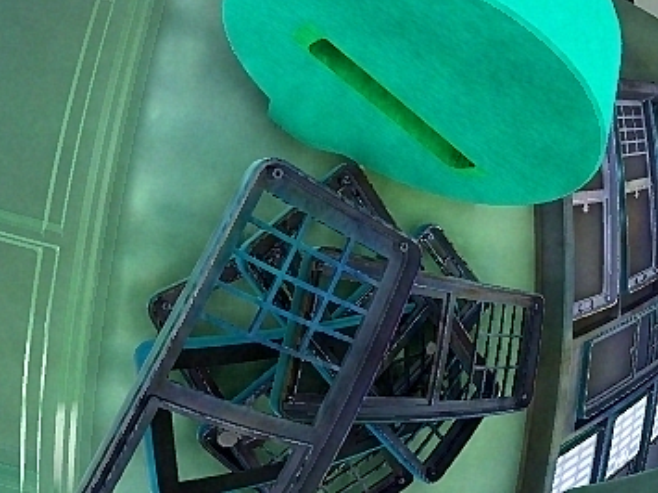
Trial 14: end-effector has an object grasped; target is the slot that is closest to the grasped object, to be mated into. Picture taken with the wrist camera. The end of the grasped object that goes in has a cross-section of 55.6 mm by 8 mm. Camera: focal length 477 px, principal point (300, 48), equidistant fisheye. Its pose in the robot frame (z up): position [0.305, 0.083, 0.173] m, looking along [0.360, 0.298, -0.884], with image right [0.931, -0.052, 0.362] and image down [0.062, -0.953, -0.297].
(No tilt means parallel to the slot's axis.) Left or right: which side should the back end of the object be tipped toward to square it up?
Left
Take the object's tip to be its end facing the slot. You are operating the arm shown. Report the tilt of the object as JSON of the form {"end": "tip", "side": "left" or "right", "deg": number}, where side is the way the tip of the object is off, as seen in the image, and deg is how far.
{"end": "tip", "side": "left", "deg": 5}
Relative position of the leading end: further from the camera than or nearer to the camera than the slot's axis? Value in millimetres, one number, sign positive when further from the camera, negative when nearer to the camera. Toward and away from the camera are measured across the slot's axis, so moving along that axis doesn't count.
5.2
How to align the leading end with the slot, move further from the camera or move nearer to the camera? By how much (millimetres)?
Nearer, 5.2 mm
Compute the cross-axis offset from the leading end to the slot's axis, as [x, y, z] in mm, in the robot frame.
[-1.6, 1.1, 4.8]
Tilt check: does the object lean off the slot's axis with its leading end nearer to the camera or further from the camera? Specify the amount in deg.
Further, 1°
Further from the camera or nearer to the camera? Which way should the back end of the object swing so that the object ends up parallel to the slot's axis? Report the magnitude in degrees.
Further, 1°
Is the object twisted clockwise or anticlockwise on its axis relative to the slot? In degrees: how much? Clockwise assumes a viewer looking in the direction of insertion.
Clockwise, 1°
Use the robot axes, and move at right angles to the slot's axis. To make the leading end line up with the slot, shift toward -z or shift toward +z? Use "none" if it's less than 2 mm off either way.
+z
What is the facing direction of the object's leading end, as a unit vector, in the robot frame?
[0.51, 0.86, -0.05]
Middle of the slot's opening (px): (396, 111)
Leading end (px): (349, 203)
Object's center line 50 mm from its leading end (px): (264, 384)
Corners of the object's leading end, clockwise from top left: (261, 154), (274, 152), (425, 242), (407, 241)
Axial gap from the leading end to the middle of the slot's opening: 26.4 mm
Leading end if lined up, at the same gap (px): (352, 199)
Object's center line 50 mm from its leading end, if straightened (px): (249, 376)
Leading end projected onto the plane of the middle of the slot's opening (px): (392, 118)
